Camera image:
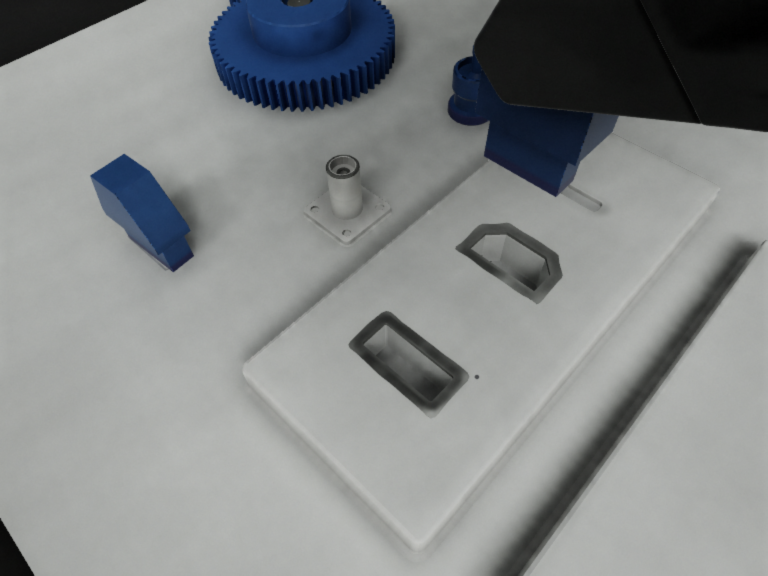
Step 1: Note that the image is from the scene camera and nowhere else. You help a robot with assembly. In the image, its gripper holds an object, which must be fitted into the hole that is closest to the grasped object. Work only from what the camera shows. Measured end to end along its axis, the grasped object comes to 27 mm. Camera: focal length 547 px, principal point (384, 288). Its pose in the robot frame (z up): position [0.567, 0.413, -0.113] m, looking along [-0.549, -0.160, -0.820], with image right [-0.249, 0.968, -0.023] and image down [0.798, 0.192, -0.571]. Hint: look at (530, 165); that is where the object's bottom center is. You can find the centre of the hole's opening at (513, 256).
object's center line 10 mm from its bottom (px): (541, 123)
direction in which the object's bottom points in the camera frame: [0.02, 0.57, 0.82]
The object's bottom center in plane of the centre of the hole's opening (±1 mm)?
no
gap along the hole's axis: 27 mm
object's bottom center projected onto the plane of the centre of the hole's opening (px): (507, 253)
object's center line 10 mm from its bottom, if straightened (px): (541, 123)
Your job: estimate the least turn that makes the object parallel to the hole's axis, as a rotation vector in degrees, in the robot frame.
[0, 0, 0]
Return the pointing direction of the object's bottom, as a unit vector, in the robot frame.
[0.00, 0.00, -1.00]
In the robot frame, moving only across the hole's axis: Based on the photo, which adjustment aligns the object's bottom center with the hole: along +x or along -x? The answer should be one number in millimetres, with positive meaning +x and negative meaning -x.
1
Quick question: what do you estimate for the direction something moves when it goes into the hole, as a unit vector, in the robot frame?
[0.00, 0.00, -1.00]
